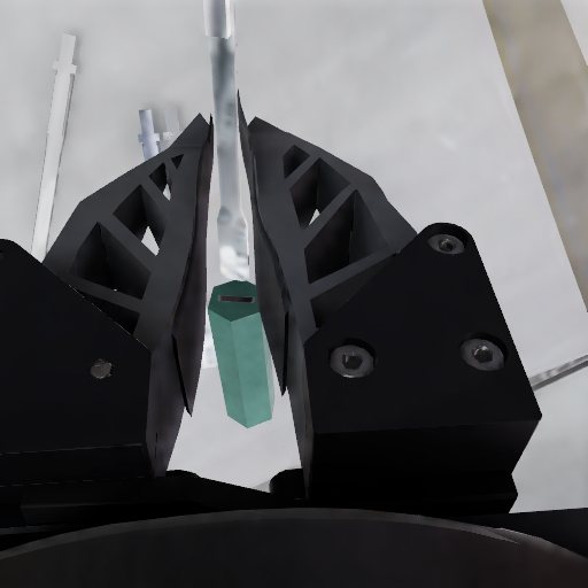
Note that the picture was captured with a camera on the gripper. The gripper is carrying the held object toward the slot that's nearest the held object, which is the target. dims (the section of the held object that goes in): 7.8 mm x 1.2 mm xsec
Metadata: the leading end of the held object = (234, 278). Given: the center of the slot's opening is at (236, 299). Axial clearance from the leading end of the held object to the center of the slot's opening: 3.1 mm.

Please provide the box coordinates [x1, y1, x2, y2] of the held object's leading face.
[220, 274, 249, 282]
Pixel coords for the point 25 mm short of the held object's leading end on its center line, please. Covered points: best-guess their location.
(230, 203)
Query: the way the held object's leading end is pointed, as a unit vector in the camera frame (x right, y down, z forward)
[-0.02, 0.70, 0.71]
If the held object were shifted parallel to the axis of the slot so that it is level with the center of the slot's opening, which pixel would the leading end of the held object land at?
(236, 287)
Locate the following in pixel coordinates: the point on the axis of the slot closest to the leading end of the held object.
(235, 290)
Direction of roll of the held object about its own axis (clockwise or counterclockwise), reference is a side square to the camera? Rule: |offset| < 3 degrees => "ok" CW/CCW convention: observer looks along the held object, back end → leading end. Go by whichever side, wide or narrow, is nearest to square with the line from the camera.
clockwise
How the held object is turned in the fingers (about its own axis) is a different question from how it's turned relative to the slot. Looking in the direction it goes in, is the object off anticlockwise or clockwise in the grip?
clockwise
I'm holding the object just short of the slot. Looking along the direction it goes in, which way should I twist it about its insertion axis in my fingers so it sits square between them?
Counterclockwise
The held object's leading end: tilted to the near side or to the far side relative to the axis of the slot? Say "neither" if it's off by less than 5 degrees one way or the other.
neither
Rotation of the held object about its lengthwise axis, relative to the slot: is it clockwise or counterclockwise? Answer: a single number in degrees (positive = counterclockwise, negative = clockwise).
-10
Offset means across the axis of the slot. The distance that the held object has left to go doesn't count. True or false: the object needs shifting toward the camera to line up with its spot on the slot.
True
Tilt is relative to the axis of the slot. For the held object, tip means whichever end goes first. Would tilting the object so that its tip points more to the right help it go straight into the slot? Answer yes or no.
yes
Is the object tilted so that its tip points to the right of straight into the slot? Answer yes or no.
no
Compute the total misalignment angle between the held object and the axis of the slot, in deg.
4 degrees
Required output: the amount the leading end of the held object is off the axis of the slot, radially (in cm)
0.4 cm
